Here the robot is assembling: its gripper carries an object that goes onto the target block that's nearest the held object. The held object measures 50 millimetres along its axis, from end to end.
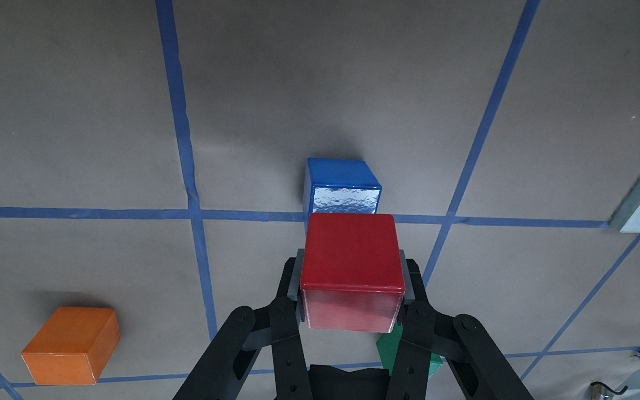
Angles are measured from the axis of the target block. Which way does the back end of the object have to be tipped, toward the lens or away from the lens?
Toward the lens
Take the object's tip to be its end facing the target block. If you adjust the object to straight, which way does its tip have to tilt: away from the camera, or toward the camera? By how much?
Away from the camera, 10 degrees
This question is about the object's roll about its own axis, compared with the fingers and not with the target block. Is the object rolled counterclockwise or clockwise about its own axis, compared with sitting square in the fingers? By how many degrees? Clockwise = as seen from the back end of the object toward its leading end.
Clockwise, 3 deg
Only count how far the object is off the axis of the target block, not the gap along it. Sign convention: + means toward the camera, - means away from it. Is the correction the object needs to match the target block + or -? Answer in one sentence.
The correction is +.
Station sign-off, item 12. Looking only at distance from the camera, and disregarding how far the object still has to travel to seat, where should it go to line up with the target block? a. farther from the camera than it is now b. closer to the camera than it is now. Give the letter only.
b
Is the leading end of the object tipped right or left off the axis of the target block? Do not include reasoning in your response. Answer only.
Right
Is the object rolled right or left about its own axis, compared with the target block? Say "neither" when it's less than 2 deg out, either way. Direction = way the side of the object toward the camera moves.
Left
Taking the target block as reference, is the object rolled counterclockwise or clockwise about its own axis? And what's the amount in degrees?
Counterclockwise, 9 deg
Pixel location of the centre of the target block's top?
[343, 216]
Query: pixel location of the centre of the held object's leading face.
[349, 237]
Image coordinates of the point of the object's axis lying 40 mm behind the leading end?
[350, 295]
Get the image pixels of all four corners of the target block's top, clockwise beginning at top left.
[312, 183], [383, 186], [369, 243], [306, 243]
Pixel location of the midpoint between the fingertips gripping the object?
[350, 264]
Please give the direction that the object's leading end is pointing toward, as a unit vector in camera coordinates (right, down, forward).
[0.07, -0.68, 0.73]
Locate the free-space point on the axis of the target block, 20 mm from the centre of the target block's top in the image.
[349, 233]
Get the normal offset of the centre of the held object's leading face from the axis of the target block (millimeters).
2.0 mm
